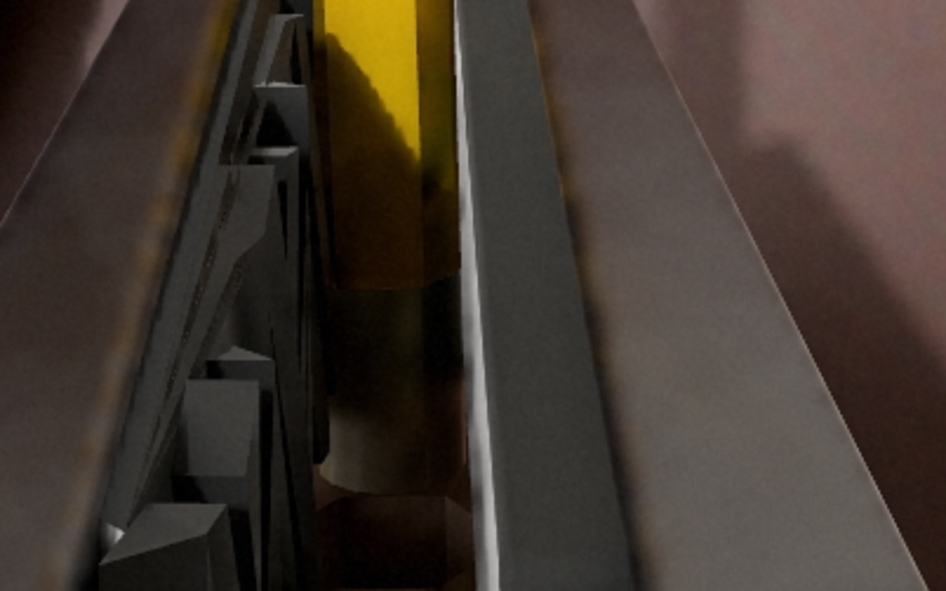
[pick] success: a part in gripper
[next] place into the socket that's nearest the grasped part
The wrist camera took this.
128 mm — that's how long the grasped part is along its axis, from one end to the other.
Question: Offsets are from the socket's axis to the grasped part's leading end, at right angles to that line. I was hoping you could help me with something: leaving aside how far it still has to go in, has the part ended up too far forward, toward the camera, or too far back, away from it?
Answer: back

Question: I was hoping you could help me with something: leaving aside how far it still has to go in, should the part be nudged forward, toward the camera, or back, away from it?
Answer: forward
